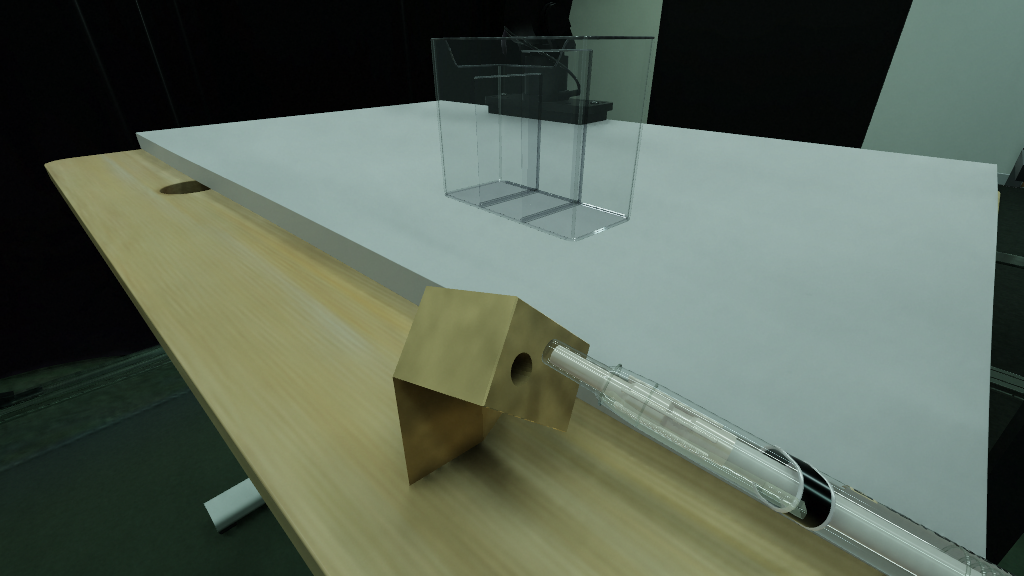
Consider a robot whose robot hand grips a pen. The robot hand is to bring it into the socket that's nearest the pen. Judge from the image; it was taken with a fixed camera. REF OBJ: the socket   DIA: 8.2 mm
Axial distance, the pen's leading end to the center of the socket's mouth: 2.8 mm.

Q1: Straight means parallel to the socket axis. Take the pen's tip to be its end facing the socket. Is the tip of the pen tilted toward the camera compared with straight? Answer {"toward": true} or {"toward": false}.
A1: {"toward": true}
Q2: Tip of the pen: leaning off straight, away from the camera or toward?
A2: Toward
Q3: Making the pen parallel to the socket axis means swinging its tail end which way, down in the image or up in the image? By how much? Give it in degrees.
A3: Up, 16.9°
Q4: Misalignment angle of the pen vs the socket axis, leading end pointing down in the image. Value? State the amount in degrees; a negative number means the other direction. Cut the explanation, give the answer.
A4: -16.9
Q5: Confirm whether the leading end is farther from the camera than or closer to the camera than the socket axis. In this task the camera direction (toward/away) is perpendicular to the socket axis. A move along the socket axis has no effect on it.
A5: Farther
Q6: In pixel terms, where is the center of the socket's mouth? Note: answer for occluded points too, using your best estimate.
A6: x=521, y=369
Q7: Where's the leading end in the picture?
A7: x=547, y=349
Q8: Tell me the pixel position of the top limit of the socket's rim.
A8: x=525, y=352
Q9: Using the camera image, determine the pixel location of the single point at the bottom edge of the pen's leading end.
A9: x=541, y=361
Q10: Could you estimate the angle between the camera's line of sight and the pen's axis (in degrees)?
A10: 74.2°
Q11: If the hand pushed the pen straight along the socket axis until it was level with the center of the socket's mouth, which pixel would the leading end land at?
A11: x=538, y=347
